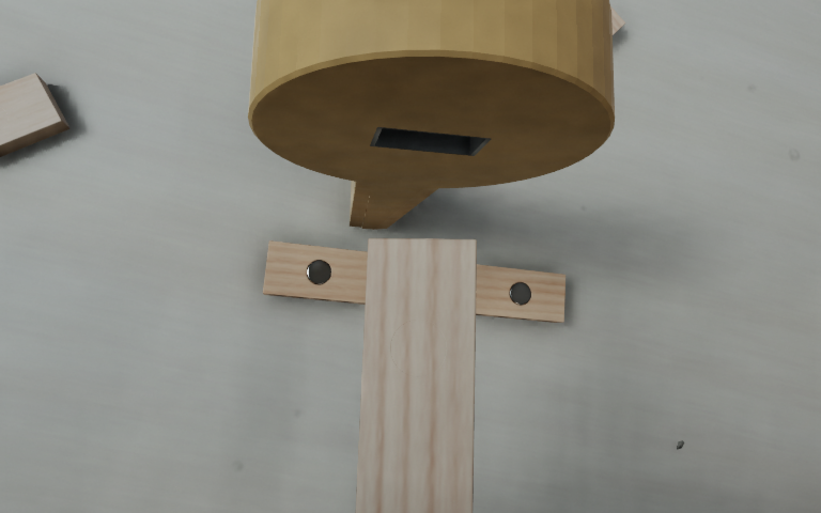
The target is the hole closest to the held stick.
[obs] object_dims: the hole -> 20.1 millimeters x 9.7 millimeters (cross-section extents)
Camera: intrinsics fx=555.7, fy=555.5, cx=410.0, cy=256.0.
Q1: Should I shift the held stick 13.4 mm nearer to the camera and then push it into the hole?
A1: No. That move goes the wrong way. Roll the held stick 18° clockwise, as seen from its rear end. Move the held stick 13.4 mm further from the camera. Then slide it straight in.
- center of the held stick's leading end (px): [423, 242]
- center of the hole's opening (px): [429, 142]
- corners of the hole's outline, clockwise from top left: [382, 128], [486, 138], [470, 154], [374, 145]
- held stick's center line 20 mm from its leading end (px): [419, 364]
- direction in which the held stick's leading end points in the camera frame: [0.04, -0.99, 0.16]
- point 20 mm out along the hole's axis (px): [427, 243]
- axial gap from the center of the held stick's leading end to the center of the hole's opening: 22.2 mm
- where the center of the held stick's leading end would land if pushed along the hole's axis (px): [426, 115]
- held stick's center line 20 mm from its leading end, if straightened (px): [421, 364]
